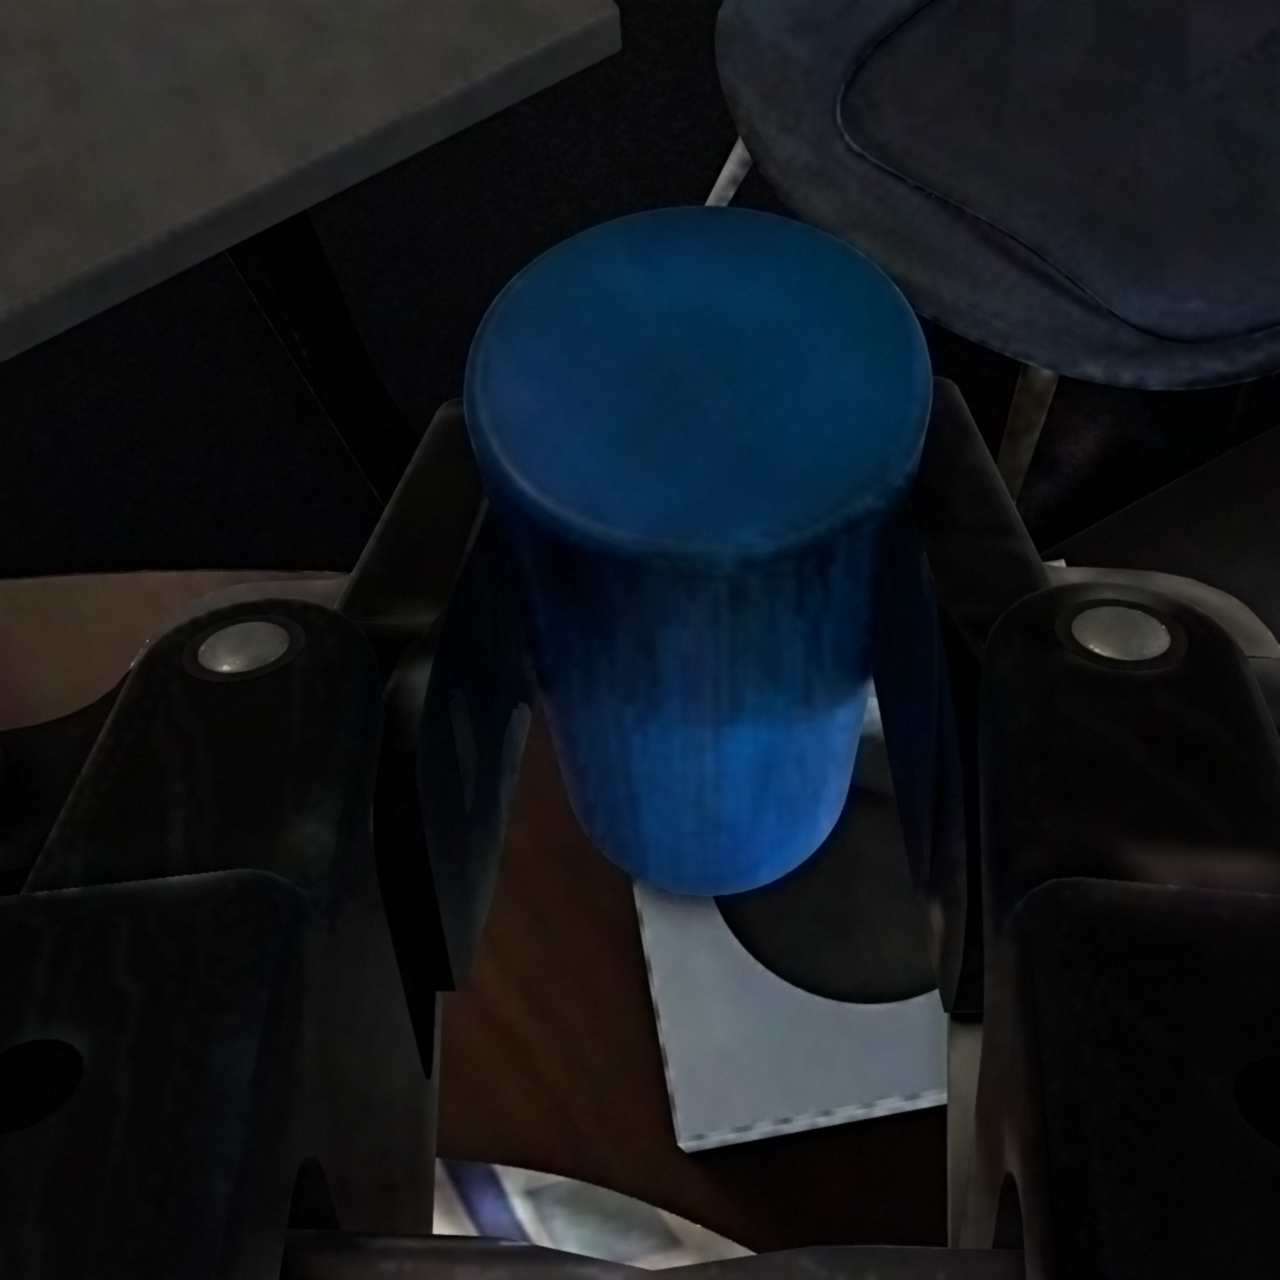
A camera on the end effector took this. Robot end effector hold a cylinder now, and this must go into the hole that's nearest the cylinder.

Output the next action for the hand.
Swing the cylinder's top 7° to the near side, pivoting on its leading end. Shift the cylinder 16.8 mm right and 3.6 mm to the near side. Then slide it straight in.
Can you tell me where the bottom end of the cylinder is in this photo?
(706, 761)
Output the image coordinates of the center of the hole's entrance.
(858, 842)
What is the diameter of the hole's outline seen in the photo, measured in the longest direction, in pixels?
322 px
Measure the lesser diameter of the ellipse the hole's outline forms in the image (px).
301 px
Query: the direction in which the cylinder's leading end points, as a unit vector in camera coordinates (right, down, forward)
[0.06, 0.49, 0.87]
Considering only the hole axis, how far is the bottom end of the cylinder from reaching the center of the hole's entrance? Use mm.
5.2 mm
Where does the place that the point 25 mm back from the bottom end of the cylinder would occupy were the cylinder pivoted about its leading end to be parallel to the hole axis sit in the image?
(705, 673)
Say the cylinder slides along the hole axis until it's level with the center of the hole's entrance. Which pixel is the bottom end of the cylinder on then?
(706, 775)
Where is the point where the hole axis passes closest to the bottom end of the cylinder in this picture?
(864, 829)
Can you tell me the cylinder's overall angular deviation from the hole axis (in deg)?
7°
